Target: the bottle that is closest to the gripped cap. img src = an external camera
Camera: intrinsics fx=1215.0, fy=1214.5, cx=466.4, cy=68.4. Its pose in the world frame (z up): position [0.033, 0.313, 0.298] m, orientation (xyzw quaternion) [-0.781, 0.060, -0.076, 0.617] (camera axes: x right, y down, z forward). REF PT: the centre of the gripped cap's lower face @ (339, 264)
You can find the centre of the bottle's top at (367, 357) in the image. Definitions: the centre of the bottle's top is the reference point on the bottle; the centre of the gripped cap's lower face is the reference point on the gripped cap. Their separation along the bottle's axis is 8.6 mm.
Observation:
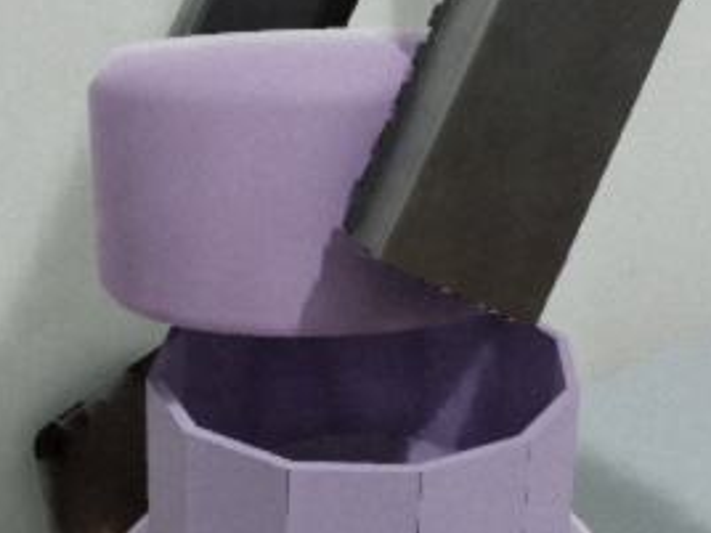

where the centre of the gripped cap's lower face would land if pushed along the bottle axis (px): (338, 330)

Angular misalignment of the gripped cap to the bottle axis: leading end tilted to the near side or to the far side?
near side

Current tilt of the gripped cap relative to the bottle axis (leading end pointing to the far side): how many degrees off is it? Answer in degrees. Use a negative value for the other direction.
-7

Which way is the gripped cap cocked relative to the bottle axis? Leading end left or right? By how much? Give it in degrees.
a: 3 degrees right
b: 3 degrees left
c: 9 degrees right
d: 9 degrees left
a

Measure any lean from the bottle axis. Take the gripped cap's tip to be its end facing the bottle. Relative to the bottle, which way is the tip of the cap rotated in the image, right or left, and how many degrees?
Right, 3 degrees

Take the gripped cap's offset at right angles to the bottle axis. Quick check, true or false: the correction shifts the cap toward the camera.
True

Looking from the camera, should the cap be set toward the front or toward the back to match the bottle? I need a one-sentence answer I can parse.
It should be set toward the front.

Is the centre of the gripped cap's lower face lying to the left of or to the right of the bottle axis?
left

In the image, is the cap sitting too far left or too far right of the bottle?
Left

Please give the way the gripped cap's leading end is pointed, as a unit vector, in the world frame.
[0.04, -0.14, -0.99]

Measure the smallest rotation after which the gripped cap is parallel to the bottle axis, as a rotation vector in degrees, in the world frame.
[8, 2, 0]

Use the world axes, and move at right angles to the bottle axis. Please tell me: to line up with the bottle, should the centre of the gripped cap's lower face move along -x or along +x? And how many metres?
+x, 0.0028 m

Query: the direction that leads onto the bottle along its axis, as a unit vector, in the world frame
[0.00, 0.00, -1.00]
